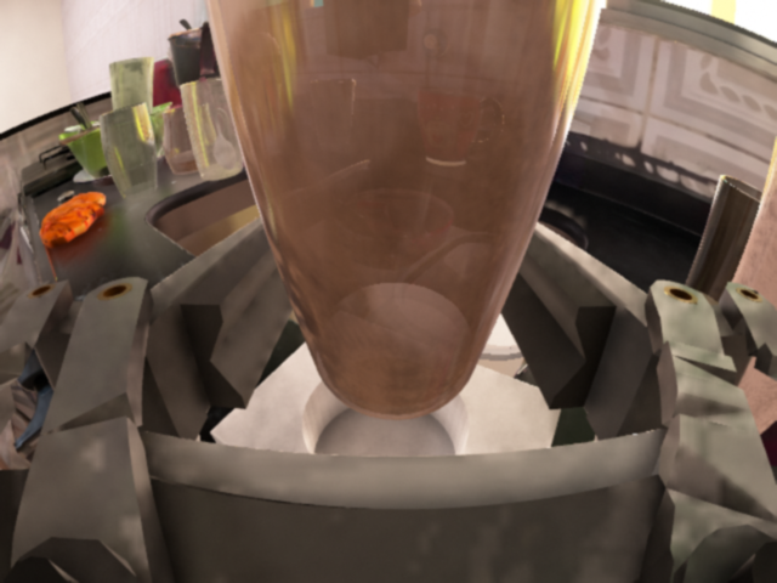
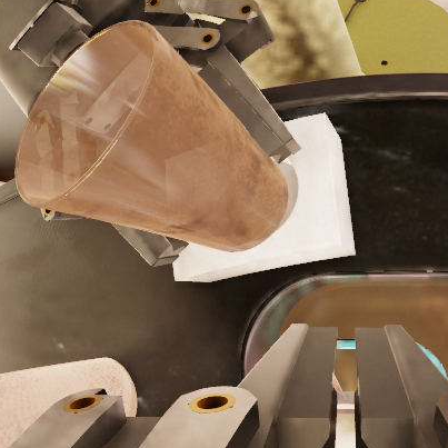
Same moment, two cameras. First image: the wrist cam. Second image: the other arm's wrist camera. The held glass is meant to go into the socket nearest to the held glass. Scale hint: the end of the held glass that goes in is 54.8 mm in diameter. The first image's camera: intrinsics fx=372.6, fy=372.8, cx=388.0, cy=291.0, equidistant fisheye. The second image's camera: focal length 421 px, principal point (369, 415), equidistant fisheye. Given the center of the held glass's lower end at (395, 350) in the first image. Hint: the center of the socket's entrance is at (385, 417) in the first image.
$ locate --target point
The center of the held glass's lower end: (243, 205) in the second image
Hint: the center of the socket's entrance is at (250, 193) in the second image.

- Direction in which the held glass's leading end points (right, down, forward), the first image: [0.00, 0.70, 0.72]
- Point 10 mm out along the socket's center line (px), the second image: (242, 189)
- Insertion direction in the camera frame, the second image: [0.14, -0.26, 0.96]
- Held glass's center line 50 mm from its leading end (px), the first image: (398, 220)
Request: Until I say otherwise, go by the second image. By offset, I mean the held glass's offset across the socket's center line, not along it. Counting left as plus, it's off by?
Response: -6 mm
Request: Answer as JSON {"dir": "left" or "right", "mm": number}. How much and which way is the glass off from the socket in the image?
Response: {"dir": "right", "mm": 6}
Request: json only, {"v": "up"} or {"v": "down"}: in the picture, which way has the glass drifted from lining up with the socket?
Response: {"v": "down"}
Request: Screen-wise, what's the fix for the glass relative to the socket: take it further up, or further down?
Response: Take it further up on the screen.
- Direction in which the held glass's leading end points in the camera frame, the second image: [0.22, -0.13, 0.97]
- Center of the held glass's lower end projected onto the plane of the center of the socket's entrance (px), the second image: (258, 212)
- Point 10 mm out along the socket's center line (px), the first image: (386, 400)
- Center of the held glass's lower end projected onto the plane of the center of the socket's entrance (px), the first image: (393, 388)
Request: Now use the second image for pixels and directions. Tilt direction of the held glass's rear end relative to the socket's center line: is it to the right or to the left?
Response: Left
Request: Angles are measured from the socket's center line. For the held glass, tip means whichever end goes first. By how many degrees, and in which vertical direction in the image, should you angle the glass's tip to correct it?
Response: 7.8° up
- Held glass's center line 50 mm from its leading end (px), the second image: (186, 169)
